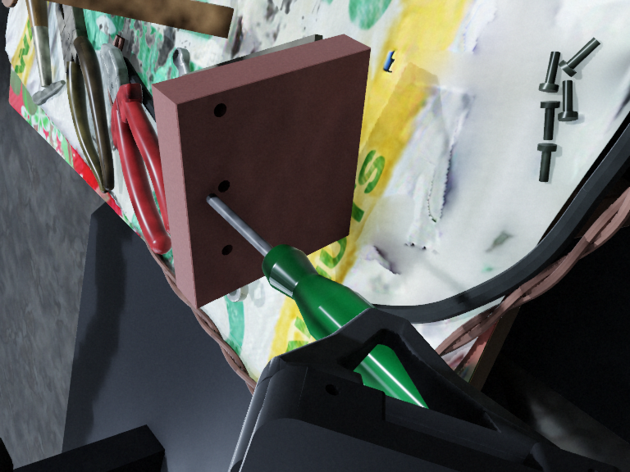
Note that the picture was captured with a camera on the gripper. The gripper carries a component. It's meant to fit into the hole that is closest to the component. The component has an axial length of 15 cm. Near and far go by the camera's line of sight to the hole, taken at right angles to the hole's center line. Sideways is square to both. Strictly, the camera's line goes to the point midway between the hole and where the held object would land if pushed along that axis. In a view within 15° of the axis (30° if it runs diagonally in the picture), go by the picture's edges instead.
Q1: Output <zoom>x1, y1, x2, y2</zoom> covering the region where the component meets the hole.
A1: <zoom>170, 150, 270, 250</zoom>
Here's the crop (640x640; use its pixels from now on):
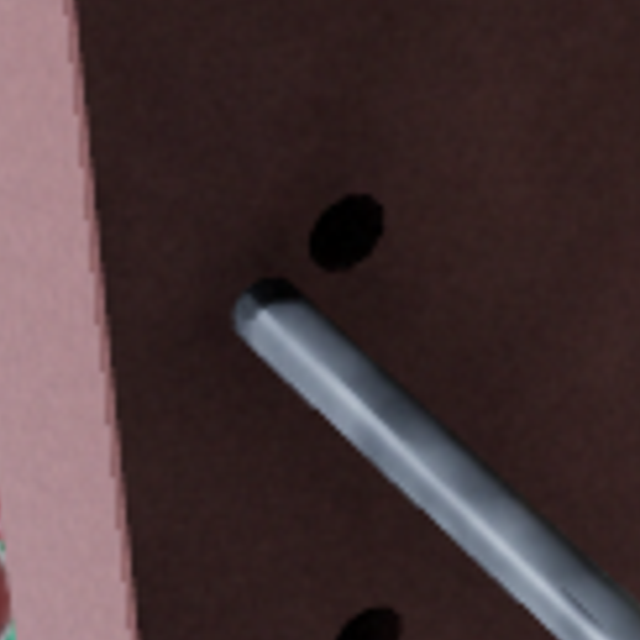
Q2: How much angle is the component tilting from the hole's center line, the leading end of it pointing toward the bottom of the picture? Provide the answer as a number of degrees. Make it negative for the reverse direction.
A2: 0.2
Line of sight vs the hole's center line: 45.2°
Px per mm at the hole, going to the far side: 10.4
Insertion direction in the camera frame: [-0.62, -0.53, 0.58]
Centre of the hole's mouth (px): [347, 233]
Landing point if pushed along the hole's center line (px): [250, 294]
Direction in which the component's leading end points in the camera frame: [-0.62, -0.52, 0.59]
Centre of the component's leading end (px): [261, 305]
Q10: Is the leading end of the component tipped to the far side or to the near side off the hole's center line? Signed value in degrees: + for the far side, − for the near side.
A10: 0.7
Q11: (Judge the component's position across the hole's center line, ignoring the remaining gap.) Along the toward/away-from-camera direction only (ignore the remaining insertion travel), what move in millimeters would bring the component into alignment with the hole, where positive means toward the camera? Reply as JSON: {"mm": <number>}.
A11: {"mm": -2.7}
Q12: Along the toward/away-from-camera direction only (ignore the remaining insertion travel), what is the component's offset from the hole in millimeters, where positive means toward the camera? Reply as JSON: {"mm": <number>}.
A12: {"mm": 2.7}
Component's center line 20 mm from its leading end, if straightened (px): [422, 455]
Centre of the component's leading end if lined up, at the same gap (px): [358, 243]
